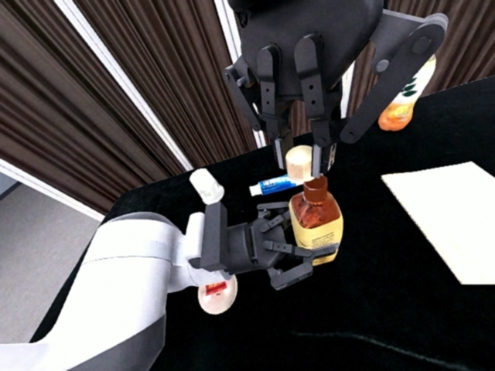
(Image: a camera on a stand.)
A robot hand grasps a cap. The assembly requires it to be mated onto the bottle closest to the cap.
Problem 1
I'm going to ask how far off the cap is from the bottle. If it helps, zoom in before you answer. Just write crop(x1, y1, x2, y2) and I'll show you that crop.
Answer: crop(260, 130, 360, 230)
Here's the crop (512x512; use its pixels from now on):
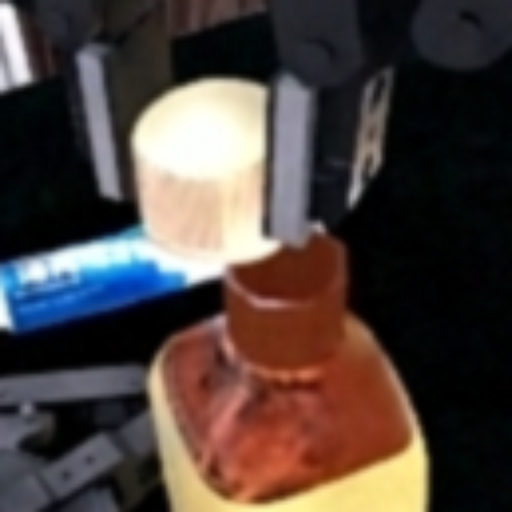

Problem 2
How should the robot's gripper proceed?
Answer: Move the cap 13 mm right and 10 mm towards the camera. Then slide it straight on.
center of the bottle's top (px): (283, 263)
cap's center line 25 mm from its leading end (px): (211, 125)
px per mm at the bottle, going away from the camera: 3.7
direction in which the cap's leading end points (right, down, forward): [0.30, 0.65, 0.70]
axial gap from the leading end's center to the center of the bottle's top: 4 mm
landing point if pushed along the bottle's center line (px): (219, 228)
